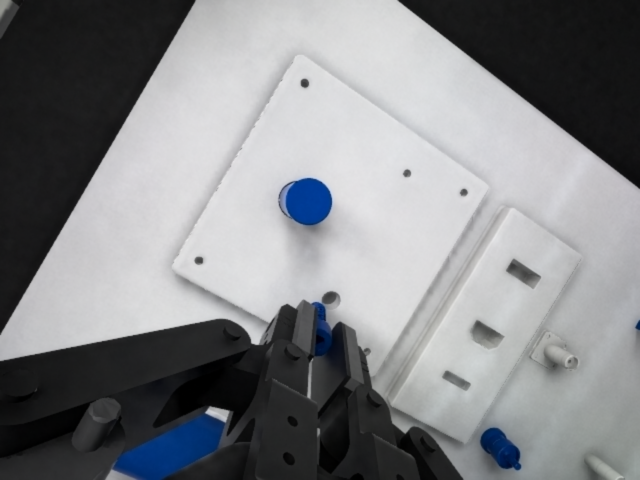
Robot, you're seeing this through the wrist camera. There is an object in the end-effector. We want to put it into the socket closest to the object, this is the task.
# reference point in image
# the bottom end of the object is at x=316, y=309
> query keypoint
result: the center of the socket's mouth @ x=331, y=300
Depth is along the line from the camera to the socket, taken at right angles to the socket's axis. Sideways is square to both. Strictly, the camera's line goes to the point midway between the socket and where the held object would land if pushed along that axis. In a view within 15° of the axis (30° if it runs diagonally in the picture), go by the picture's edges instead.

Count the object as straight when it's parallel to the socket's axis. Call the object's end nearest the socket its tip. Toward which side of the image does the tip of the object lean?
Right
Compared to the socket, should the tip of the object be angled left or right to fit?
Left.
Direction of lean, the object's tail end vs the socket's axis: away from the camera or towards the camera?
Away
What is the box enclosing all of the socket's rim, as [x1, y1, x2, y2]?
[321, 291, 340, 310]
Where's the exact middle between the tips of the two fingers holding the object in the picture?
x=314, y=340
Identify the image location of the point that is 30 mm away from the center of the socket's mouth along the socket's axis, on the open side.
x=345, y=322
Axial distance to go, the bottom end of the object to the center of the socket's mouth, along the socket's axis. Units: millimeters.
3.5 mm
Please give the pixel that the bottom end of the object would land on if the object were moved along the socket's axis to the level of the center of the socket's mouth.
x=315, y=307
